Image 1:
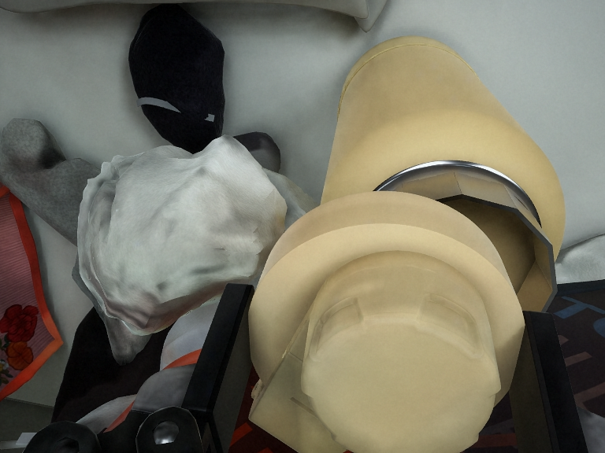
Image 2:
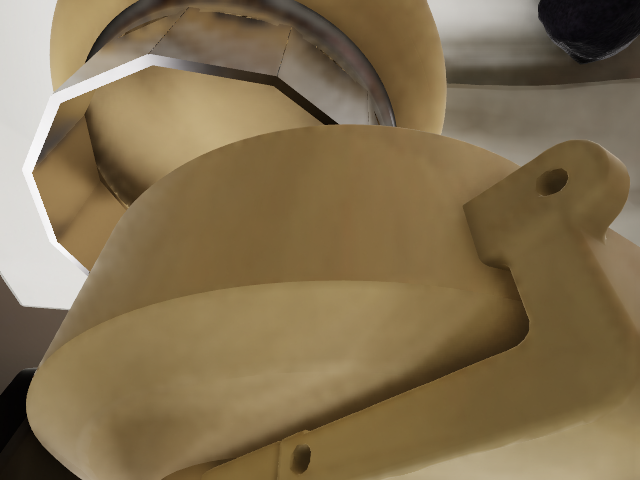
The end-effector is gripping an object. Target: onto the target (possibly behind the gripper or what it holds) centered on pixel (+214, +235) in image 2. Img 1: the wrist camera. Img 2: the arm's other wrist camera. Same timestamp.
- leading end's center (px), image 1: [380, 302]
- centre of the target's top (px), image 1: [451, 287]
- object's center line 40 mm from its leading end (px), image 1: [379, 407]
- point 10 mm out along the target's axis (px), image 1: [456, 305]
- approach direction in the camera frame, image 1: [0.12, -0.45, 0.89]
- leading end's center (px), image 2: [342, 330]
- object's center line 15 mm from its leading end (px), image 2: [341, 431]
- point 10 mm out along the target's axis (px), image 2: [200, 278]
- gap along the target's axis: 17.0 mm
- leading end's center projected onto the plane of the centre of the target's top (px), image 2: [344, 250]
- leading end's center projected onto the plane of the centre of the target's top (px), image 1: [379, 271]
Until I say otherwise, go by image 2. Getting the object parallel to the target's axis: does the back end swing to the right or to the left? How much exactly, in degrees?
left, 1°
